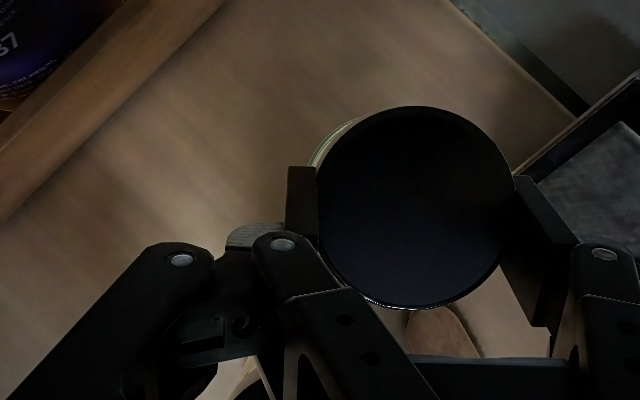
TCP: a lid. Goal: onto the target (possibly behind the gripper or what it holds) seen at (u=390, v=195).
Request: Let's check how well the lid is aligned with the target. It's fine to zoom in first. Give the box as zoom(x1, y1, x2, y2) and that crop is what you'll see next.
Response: zoom(280, 10, 590, 320)
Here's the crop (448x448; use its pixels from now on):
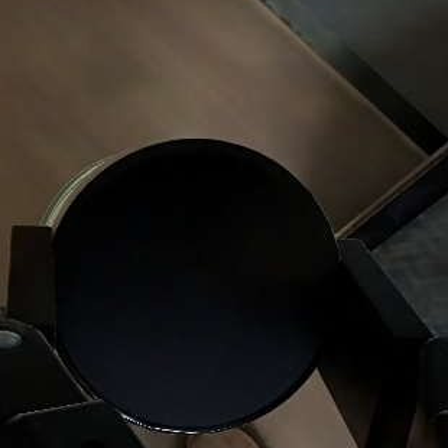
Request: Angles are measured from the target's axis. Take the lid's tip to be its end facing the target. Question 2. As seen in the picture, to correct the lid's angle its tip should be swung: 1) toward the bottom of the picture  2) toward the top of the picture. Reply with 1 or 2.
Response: 1
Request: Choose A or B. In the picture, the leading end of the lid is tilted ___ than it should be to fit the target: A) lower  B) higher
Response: B
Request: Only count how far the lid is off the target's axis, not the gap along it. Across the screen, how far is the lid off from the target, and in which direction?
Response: 3.1 mm to the right
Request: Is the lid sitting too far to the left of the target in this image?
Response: No
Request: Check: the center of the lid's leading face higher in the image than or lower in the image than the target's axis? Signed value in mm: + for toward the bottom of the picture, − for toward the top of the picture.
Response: 2.5
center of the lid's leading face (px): (182, 280)
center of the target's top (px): (160, 268)
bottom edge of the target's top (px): (161, 393)
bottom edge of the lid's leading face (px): (179, 417)
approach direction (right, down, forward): [-0.03, 0.07, 1.00]
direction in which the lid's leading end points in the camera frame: [-0.03, -0.14, 0.99]
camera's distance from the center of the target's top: 17.6 cm
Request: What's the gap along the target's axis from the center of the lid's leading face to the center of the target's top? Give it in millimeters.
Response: Hard to tell from nearly end-on: roughly 0 to 17 mm. A look from the side would settle it.
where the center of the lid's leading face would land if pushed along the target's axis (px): (176, 282)
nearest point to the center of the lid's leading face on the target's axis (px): (165, 266)
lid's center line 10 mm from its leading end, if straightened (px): (192, 276)
